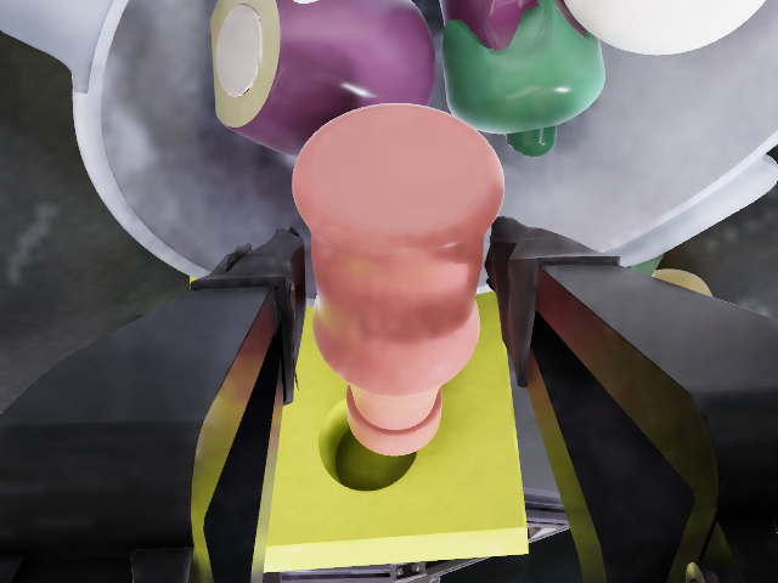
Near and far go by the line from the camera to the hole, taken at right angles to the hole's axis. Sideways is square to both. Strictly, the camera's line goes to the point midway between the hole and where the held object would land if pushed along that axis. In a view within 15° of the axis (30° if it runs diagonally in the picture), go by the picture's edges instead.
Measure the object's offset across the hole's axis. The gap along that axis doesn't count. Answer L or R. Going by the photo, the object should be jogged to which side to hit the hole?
L
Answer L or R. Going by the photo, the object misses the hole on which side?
R
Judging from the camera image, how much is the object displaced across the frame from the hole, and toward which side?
7.6 mm toward the right
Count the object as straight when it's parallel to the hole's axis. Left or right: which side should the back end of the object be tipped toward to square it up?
Left
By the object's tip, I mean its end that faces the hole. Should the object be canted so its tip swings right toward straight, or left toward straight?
Right
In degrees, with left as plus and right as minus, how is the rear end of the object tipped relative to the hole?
-14°
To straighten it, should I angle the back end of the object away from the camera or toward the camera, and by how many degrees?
Toward the camera, 7 degrees
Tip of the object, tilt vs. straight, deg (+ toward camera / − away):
7°
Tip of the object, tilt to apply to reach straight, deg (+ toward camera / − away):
-7°
